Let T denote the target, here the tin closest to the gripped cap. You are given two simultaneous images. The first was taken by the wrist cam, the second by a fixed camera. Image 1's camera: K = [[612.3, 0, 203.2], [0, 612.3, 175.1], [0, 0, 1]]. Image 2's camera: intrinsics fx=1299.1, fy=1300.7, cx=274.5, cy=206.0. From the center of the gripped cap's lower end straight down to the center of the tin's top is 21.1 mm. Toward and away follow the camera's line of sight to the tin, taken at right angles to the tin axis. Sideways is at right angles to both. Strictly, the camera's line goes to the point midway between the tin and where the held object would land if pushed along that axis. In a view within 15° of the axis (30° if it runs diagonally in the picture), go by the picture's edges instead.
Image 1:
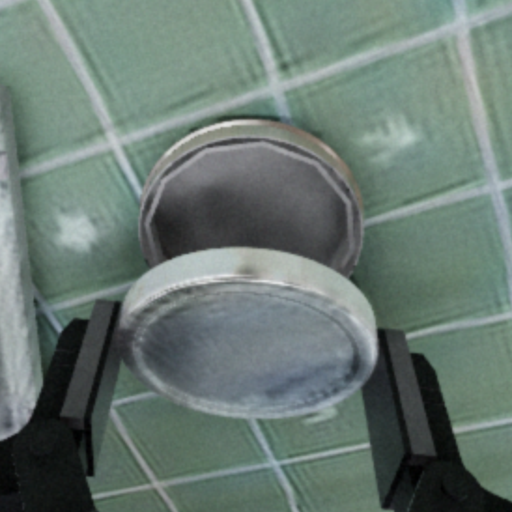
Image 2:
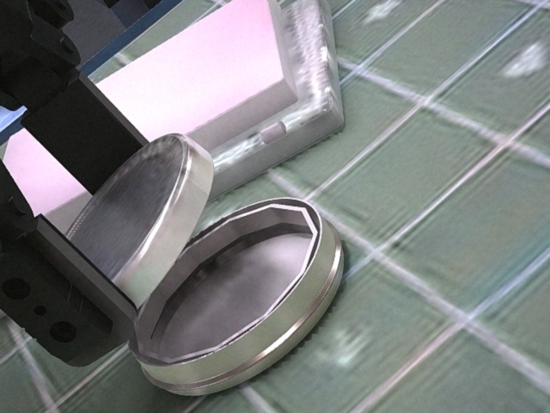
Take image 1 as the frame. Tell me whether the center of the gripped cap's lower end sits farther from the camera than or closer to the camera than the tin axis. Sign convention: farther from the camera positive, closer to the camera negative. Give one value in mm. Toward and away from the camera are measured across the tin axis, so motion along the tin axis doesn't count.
15.1
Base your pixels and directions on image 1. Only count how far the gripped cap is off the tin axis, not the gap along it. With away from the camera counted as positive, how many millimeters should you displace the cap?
-15.1 mm
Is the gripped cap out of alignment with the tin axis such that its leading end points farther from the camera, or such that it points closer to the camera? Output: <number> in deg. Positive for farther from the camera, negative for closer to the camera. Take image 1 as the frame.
-15
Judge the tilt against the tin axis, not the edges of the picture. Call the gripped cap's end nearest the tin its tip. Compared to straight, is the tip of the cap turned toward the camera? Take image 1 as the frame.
Yes
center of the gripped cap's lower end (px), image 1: (246,329)
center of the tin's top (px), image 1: (249,237)
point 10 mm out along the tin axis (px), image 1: (248,258)
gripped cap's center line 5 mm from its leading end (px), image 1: (245,345)
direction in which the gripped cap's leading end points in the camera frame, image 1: [0.08, -0.68, 0.73]
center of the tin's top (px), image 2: (222,278)
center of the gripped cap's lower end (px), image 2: (132,250)
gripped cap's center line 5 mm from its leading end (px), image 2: (117,239)
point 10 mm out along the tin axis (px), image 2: (201,252)
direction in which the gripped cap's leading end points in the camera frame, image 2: [0.73, 0.57, 0.37]
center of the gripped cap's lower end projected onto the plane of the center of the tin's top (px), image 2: (176,303)
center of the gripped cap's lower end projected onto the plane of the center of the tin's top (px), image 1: (247,280)
